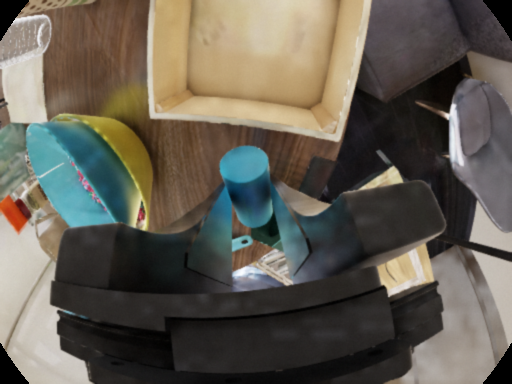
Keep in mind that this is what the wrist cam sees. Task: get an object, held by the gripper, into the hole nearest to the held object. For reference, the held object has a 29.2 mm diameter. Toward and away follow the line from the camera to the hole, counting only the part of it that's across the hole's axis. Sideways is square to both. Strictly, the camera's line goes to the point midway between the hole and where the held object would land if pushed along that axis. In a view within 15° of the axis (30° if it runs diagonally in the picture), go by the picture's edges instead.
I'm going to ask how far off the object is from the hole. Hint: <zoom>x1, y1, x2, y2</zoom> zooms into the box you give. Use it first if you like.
<zoom>150, 90, 340, 280</zoom>
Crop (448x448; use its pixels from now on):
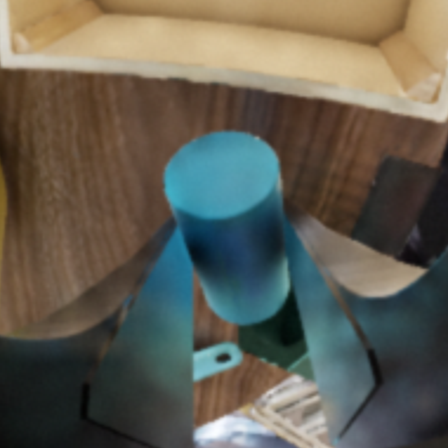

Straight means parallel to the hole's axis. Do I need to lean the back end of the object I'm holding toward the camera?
No.

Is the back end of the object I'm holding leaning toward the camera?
Yes.

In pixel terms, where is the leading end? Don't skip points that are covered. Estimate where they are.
(246, 287)

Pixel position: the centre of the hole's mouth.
(284, 309)

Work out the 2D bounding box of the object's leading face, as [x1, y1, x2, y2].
[205, 251, 288, 325]

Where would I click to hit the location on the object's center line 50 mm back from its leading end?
(226, 195)

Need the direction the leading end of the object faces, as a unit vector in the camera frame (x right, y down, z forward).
[0.10, 0.56, 0.82]

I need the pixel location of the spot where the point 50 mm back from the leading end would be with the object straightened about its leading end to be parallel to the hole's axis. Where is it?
(155, 224)

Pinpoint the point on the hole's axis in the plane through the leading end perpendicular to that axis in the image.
(247, 284)

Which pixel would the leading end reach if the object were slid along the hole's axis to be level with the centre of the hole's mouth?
(284, 311)
